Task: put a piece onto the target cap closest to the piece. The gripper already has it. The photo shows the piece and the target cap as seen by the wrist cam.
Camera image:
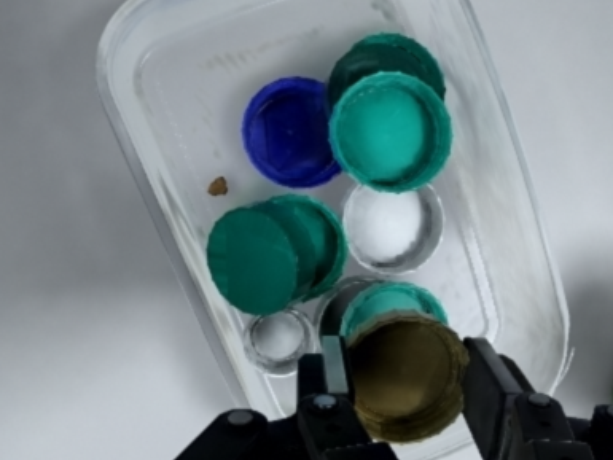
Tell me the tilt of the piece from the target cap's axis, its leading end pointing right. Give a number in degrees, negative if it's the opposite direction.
7
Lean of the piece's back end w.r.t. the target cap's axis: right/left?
left
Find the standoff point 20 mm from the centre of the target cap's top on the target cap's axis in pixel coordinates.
[415, 355]
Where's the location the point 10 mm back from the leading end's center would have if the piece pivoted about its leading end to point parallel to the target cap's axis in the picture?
[409, 380]
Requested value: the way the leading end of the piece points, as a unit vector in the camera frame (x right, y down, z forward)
[0.03, -0.37, 0.93]
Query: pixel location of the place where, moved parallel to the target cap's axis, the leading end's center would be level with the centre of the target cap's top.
[373, 338]
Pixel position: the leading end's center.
[399, 369]
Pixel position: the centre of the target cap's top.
[398, 339]
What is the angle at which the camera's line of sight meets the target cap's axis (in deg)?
23°
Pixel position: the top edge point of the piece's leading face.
[404, 306]
